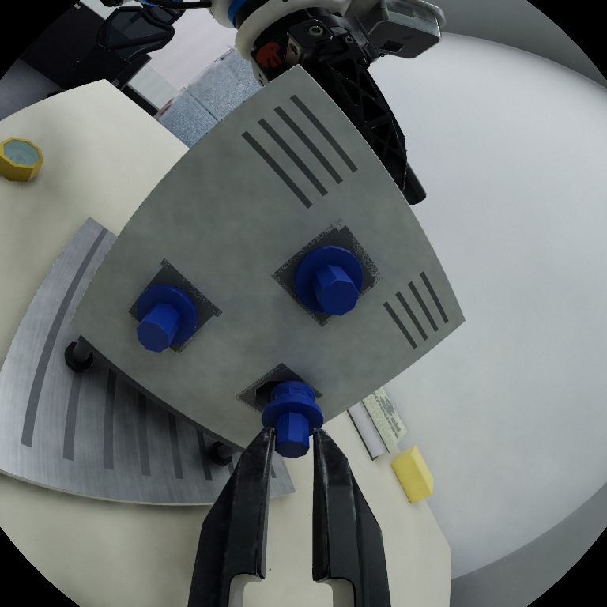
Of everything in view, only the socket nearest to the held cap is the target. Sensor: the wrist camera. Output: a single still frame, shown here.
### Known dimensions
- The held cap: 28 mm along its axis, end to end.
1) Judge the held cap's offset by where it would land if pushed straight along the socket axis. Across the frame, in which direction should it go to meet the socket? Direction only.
left

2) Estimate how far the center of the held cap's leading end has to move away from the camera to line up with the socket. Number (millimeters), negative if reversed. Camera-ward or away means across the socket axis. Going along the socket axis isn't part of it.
+5.1

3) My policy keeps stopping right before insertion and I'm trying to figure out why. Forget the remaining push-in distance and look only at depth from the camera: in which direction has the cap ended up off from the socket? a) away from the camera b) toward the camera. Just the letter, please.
b

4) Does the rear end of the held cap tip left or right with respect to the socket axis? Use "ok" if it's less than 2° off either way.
left

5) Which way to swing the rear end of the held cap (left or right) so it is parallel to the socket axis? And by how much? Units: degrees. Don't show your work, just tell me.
6.5° right

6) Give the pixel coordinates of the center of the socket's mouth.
[277, 397]

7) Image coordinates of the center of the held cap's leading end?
[293, 393]

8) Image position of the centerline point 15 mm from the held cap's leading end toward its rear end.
[292, 421]

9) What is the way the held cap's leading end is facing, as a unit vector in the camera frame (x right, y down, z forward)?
[-0.02, -0.41, 0.91]

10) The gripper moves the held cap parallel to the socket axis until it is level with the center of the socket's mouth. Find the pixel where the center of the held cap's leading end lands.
[292, 388]

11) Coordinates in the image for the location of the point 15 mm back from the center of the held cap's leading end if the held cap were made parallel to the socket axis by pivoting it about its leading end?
[297, 421]

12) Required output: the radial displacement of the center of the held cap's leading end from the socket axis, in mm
8.5
